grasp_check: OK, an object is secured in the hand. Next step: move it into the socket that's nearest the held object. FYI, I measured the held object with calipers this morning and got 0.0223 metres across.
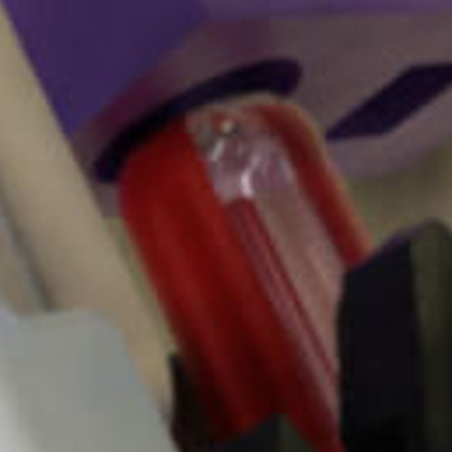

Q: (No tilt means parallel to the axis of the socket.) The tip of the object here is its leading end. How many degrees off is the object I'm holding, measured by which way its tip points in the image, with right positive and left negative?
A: 3°
